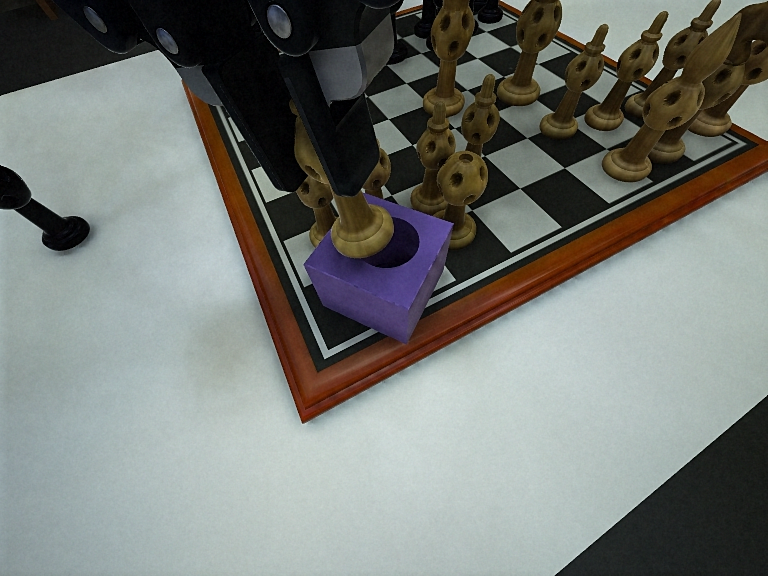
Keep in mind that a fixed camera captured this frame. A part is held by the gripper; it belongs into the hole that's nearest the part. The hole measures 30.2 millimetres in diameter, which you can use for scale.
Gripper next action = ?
Tilt the part's top 10° right and 5° toward the camera, pivoting on its lower end. Move the part 10.0 mm right and 3.0 mm away from the camera. Then slide it straight in.
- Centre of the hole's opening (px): (387, 241)
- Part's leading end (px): (364, 235)
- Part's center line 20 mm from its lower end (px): (349, 199)
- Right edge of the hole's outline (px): (419, 237)
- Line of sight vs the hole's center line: 39°
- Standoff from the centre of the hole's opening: 9.7 mm
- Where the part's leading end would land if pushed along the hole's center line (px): (366, 248)
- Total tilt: 11°
